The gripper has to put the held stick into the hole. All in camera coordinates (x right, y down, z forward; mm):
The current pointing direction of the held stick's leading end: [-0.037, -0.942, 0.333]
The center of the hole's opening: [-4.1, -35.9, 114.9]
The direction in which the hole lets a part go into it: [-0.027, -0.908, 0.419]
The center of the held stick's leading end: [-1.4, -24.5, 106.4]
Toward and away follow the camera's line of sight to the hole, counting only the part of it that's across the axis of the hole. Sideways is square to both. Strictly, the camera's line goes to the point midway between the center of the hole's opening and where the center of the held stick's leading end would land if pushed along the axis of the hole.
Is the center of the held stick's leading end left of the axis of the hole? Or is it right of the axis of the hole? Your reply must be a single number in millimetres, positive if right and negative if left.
2
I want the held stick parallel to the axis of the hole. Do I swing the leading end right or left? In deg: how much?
1° right
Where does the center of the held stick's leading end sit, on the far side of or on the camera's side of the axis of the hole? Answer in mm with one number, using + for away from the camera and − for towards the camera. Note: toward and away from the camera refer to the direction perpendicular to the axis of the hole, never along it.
-3
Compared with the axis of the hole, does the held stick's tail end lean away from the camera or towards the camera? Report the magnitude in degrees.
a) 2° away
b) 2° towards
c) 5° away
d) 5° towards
c
